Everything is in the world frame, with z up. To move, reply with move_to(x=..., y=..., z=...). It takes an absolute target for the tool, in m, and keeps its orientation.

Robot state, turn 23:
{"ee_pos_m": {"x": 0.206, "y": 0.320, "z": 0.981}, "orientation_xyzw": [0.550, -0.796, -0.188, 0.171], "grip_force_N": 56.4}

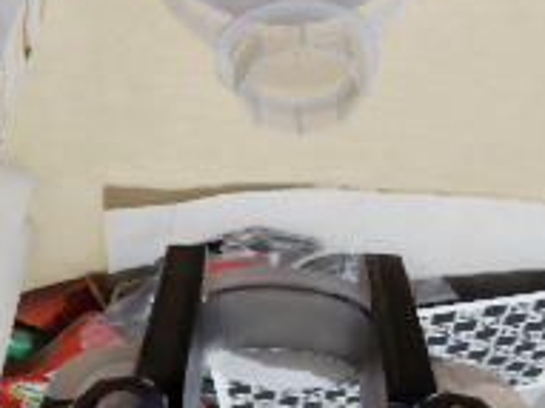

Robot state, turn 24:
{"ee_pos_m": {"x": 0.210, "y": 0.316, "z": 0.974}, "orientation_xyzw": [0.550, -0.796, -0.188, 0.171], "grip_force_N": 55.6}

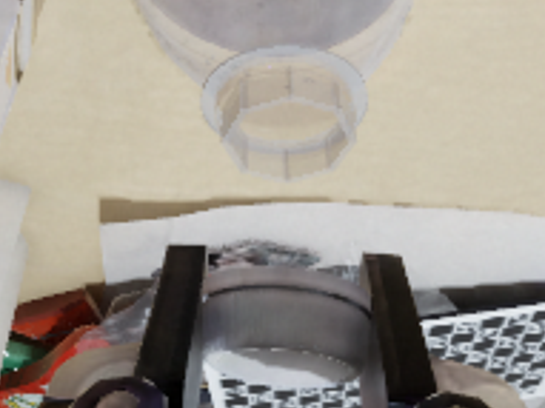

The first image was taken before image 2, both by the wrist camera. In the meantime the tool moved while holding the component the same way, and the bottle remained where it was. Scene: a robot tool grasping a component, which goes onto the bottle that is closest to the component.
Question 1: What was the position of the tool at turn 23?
{"x": 0.206, "y": 0.320, "z": 0.981}
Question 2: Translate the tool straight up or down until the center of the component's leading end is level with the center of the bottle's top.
move_to(x=0.210, y=0.316, z=0.954)
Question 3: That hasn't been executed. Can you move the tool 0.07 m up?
move_to(x=0.210, y=0.316, z=1.044)
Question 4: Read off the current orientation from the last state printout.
[0.550, -0.796, -0.188, 0.171]
